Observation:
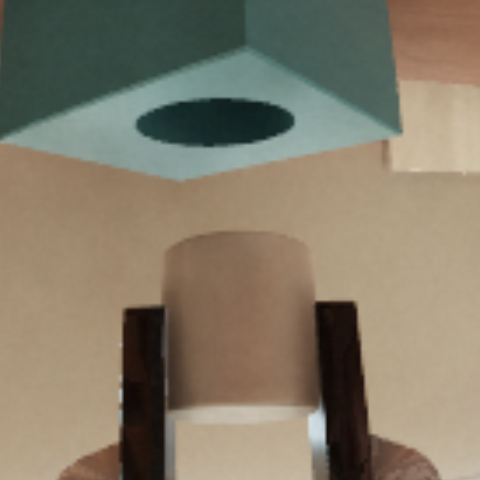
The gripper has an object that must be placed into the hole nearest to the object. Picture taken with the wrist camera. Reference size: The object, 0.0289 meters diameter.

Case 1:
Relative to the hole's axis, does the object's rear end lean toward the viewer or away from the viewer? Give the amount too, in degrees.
Toward, 15 degrees
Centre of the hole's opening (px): (215, 125)
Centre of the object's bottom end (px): (237, 258)
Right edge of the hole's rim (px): (295, 122)
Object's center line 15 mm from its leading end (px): (240, 336)
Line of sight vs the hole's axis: 73 degrees
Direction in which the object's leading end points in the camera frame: [-0.03, -0.92, 0.40]
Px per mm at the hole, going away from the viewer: 1.6
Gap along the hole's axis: 25.1 mm
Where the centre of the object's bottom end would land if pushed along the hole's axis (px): (232, 130)
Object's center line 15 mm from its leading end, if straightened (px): (240, 338)
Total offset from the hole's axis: 5.1 mm
